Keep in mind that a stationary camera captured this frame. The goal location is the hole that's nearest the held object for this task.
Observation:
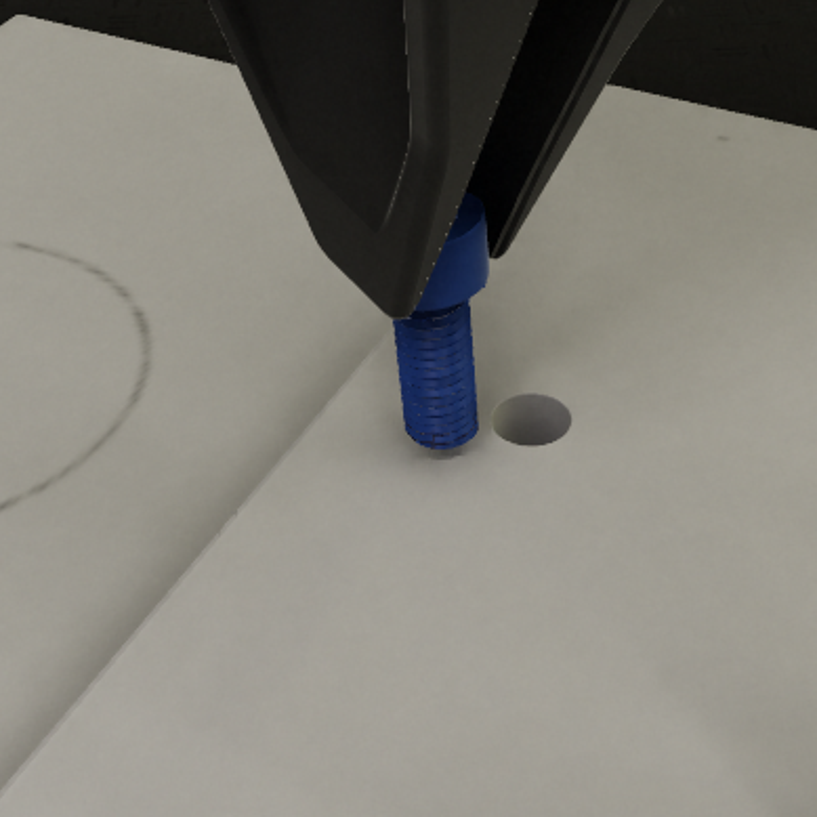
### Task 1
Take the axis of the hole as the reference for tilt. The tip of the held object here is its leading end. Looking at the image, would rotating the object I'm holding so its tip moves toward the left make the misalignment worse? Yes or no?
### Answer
No

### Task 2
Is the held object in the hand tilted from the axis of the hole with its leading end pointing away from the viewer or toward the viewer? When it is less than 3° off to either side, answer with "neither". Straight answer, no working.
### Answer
neither

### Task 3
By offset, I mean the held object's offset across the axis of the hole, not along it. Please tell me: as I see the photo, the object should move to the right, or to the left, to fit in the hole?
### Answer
To the right

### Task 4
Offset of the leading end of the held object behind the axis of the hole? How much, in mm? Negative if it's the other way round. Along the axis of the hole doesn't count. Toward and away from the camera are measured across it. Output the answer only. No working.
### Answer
-4

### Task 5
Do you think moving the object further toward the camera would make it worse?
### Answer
Yes

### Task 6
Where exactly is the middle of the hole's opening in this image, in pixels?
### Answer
[530, 418]

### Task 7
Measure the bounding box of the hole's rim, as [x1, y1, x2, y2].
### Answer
[491, 393, 570, 444]

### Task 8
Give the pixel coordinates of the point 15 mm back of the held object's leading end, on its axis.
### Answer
[430, 317]

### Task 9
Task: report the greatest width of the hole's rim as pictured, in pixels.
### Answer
79 px

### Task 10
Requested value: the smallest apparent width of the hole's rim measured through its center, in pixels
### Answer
51 px

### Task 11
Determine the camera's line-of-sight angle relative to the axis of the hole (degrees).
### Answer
49°

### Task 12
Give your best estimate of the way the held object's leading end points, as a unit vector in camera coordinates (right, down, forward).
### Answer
[0.06, 0.77, 0.63]

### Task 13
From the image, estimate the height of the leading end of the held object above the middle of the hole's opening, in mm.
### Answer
2 mm

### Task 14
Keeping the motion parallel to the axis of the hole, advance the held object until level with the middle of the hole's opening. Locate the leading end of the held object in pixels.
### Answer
[442, 440]
